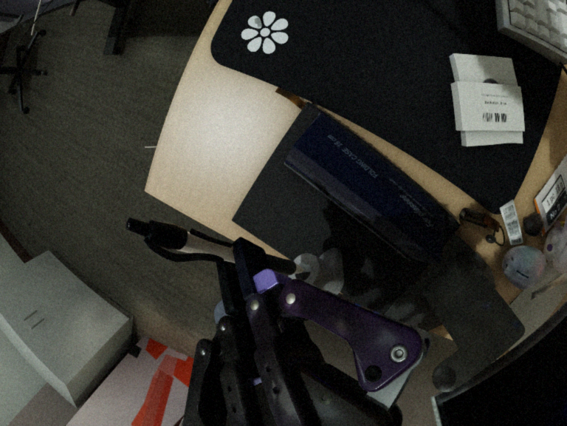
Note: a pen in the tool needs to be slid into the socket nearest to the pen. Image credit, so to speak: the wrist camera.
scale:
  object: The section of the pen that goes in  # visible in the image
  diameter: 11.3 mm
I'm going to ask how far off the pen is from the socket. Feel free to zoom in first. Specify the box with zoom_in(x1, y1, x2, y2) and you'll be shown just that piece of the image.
zoom_in(230, 230, 330, 330)
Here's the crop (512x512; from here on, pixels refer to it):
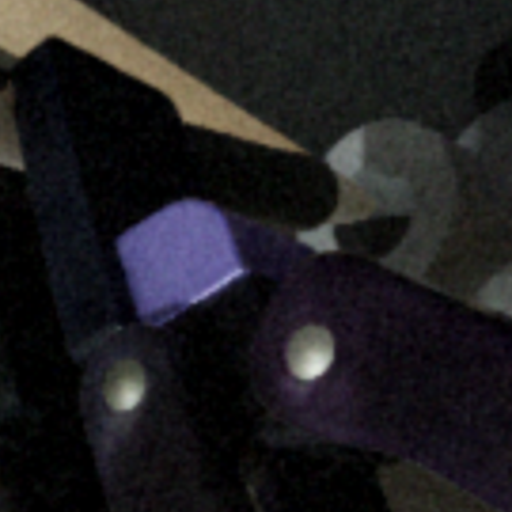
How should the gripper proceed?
Swing the pen's rear end 5° toward the top of the picture and 14° to the far side, pivoting on its leading end. Then push it straight in.
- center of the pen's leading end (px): (365, 206)
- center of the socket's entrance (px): (372, 212)
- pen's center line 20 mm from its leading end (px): (298, 191)
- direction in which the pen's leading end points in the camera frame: [0.54, 0.29, 0.79]
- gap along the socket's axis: 2.3 mm
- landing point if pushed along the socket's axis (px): (374, 210)
